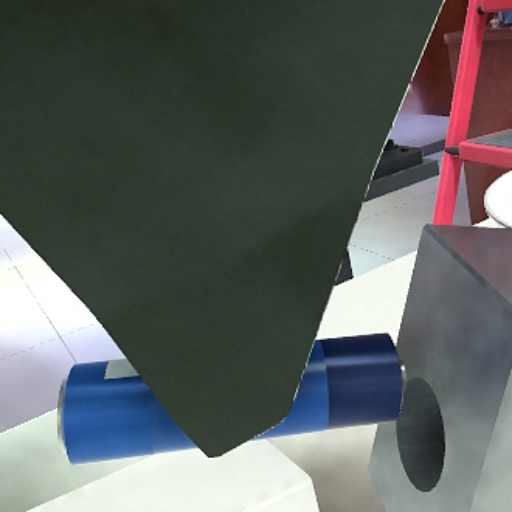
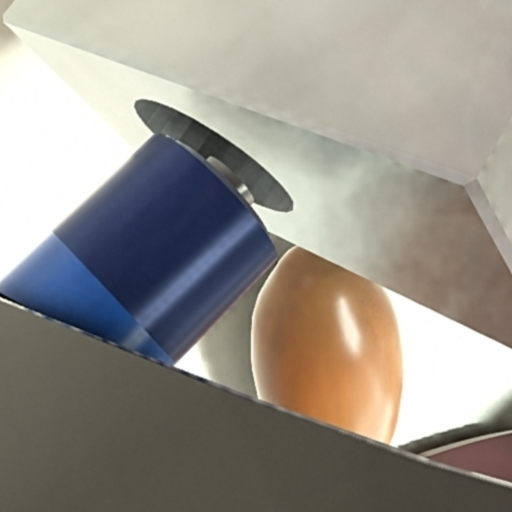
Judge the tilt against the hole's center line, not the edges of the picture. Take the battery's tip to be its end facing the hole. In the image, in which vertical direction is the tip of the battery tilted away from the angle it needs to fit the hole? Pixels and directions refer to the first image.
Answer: Up
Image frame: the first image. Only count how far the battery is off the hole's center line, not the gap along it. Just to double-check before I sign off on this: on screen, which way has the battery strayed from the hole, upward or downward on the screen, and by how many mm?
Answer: Upward, 9.3 mm
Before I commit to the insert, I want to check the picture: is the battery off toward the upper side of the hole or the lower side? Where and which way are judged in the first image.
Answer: It's off toward the upper side in the picture.
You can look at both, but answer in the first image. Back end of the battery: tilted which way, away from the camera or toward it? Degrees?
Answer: Away from the camera, 11°
